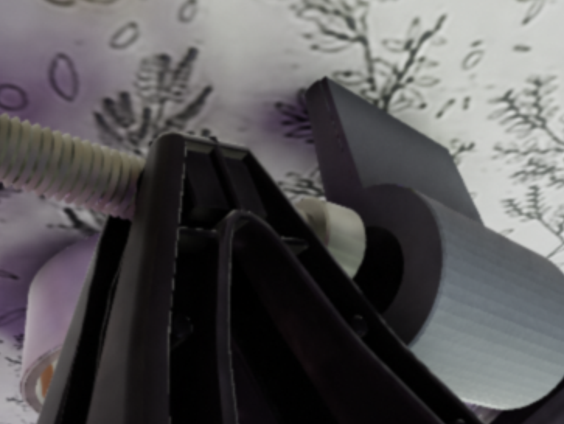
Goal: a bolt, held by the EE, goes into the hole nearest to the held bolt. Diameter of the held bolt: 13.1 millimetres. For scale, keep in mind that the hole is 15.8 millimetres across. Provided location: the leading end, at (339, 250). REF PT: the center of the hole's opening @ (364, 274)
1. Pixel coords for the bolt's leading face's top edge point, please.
(352, 210)
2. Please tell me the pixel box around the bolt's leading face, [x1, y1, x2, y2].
[313, 209, 368, 292]
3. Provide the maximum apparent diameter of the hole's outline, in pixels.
101
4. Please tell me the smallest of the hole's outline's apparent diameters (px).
71
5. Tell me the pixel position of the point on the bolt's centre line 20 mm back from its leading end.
(232, 218)
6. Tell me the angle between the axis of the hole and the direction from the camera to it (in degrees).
45
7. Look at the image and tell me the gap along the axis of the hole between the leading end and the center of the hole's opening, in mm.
4
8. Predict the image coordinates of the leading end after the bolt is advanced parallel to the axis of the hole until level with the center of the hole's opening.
(358, 258)
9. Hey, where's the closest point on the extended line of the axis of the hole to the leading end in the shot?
(345, 267)
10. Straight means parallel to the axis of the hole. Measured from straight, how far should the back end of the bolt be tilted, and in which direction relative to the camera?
4°, toward the camera
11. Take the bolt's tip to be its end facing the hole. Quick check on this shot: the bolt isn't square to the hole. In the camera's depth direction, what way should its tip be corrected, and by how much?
Away from the camera, 4°
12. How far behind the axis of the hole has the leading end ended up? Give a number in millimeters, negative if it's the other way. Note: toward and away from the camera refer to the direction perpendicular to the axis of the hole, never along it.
2
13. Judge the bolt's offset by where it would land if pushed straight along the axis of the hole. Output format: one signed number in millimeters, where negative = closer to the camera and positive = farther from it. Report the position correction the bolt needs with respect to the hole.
-2
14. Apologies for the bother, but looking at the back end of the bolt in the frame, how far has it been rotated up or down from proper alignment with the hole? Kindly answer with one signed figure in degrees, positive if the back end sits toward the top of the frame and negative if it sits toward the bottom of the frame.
-4°
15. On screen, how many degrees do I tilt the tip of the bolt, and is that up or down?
4°, down
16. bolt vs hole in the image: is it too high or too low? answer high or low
high
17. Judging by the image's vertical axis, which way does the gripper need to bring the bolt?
Down
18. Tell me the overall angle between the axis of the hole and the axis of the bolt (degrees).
5
